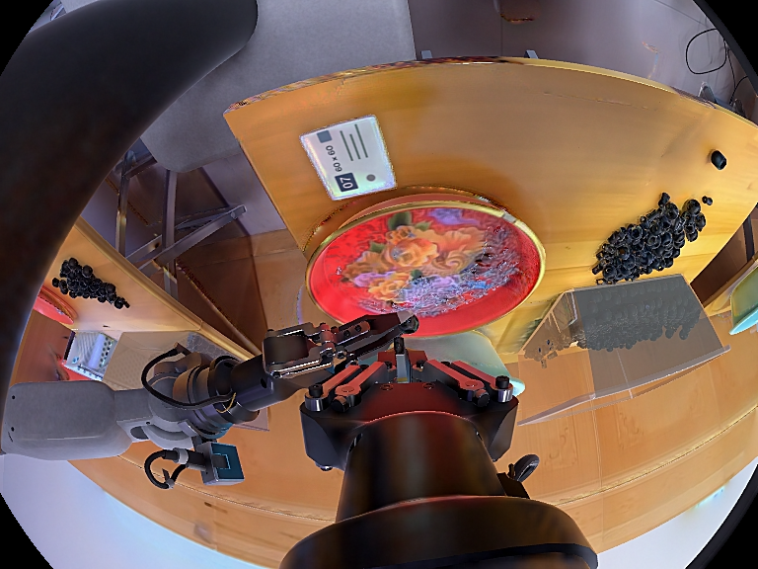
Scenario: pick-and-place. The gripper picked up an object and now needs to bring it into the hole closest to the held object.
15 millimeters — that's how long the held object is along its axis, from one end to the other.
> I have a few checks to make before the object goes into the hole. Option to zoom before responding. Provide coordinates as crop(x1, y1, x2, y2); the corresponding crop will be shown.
crop(370, 280, 470, 380)
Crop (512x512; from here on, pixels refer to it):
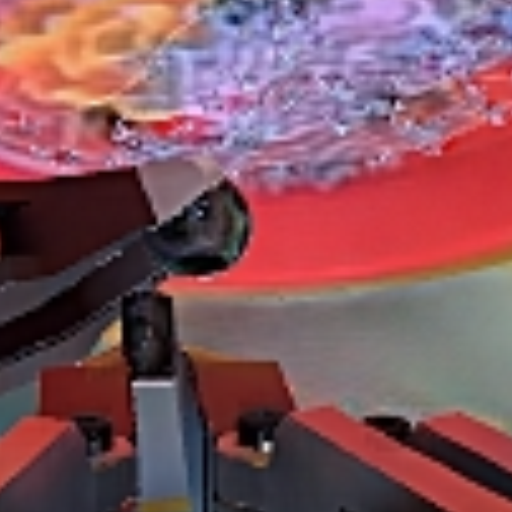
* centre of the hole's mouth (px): (199, 264)
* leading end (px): (146, 284)
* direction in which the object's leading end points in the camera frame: [-0.03, -0.94, 0.33]
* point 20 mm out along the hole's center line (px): (205, 381)
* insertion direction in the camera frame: [0.00, -0.85, 0.53]
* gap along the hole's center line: 0.0071 m
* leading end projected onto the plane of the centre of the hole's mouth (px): (144, 242)
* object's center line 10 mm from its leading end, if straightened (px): (148, 345)
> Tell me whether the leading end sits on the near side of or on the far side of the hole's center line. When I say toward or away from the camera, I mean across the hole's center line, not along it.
near side
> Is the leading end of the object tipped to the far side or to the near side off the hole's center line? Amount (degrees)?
13° to the near side
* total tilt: 13°
